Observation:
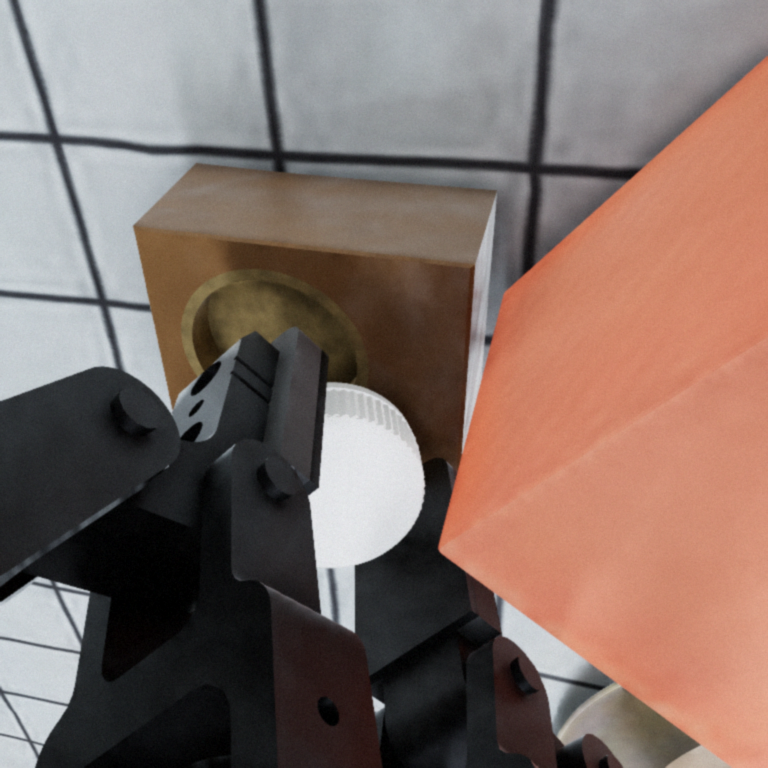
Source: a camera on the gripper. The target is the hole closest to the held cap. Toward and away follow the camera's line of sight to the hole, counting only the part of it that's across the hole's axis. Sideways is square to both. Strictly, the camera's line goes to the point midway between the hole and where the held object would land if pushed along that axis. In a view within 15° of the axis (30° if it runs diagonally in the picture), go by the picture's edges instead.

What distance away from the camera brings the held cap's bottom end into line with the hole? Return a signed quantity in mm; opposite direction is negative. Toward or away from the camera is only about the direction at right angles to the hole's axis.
-3
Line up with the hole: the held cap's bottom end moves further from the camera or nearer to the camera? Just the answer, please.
Nearer
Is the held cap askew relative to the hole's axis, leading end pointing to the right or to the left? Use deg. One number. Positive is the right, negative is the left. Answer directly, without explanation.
-13
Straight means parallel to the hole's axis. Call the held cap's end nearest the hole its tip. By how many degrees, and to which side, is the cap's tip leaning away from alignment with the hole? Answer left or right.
13 degrees, left
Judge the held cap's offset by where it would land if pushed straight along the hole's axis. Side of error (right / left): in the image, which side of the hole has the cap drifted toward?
Right
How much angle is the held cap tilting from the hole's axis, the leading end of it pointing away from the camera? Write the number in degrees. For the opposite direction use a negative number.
18
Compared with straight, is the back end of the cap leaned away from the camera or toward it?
Toward the camera
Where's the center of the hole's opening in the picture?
x=273, y=355
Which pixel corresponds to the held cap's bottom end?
x=330, y=457
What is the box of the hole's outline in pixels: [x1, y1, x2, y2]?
[192, 280, 356, 421]
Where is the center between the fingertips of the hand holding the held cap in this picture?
x=341, y=459
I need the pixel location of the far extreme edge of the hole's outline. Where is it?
x=249, y=410
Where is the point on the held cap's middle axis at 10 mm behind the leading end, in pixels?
x=333, y=491
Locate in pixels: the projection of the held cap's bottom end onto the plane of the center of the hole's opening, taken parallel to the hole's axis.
x=351, y=407
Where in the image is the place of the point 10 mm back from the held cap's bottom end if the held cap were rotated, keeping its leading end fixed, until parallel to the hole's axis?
x=313, y=499
